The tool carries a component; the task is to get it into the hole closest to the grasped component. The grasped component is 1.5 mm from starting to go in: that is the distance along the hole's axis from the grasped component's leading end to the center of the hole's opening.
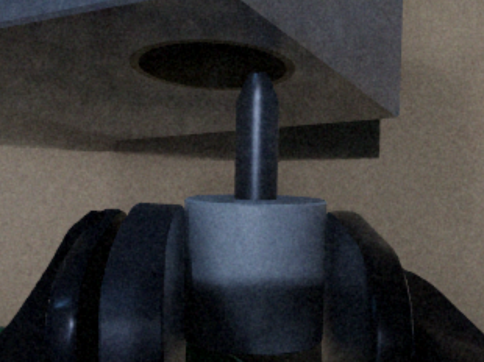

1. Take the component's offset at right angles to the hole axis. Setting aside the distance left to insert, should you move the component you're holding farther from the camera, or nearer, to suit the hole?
Farther

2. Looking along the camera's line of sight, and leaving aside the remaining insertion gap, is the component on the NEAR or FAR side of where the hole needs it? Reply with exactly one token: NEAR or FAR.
NEAR

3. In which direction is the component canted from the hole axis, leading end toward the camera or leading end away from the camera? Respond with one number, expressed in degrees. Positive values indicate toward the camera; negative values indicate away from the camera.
11.6

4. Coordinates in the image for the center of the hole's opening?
(212, 67)

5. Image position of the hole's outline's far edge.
(213, 88)

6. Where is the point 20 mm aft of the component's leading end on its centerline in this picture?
(255, 217)

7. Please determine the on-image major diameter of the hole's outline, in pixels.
148 px

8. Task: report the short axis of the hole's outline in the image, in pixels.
45 px

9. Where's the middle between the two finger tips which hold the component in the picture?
(254, 240)

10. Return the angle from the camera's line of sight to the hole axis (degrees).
72.9 degrees

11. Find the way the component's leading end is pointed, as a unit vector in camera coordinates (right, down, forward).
[0.02, -0.99, -0.14]

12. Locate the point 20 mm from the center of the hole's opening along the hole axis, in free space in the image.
(206, 206)

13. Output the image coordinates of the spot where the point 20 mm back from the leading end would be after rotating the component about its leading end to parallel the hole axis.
(252, 216)

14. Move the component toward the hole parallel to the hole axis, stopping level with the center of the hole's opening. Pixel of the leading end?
(258, 61)

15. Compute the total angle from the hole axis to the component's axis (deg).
11.7 degrees
